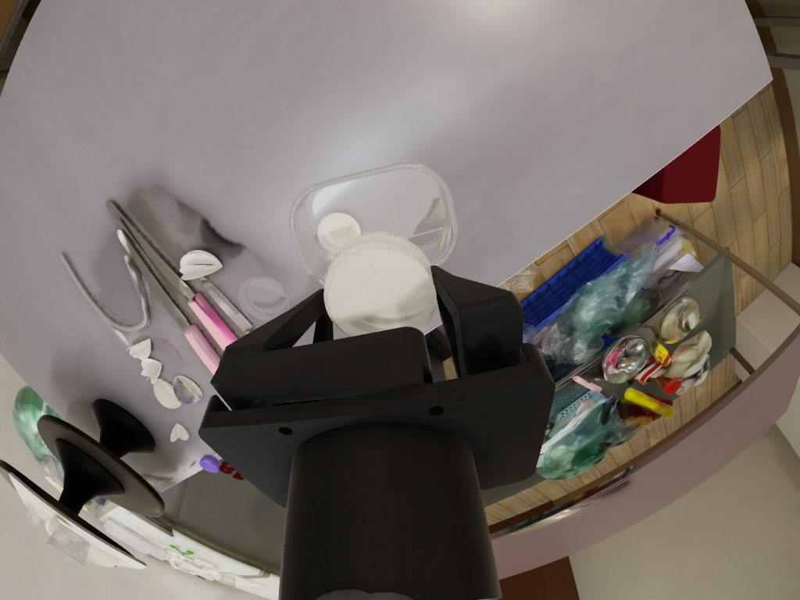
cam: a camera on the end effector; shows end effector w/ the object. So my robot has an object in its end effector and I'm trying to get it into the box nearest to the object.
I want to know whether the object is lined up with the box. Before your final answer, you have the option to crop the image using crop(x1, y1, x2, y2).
crop(260, 40, 570, 350)
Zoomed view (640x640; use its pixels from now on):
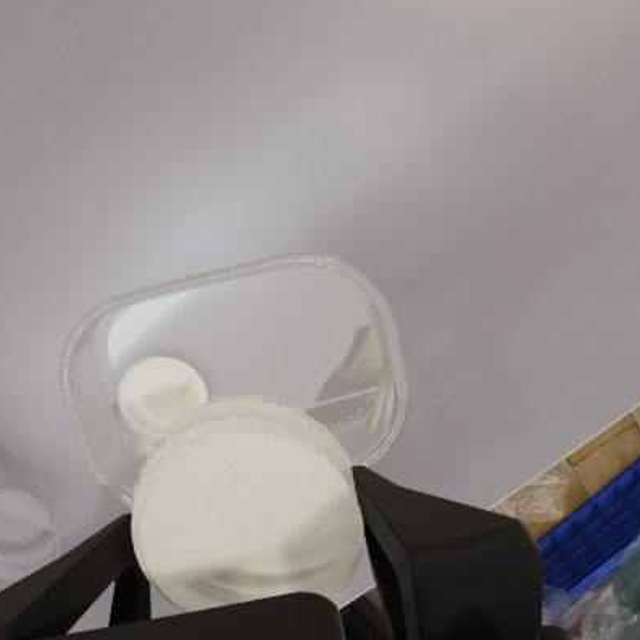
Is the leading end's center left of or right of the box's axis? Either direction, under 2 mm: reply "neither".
Right
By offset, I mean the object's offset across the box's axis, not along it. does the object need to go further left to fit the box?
yes
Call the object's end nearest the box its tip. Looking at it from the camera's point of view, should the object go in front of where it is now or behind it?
behind
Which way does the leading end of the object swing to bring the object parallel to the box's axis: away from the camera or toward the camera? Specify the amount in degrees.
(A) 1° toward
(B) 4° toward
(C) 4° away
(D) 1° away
B
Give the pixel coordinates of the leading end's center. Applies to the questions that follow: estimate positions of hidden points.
(249, 485)
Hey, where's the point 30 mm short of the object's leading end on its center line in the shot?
(244, 536)
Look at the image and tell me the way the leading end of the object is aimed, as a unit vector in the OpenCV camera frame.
[-0.02, -0.46, 0.89]
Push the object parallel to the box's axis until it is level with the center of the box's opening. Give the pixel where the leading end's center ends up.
(258, 369)
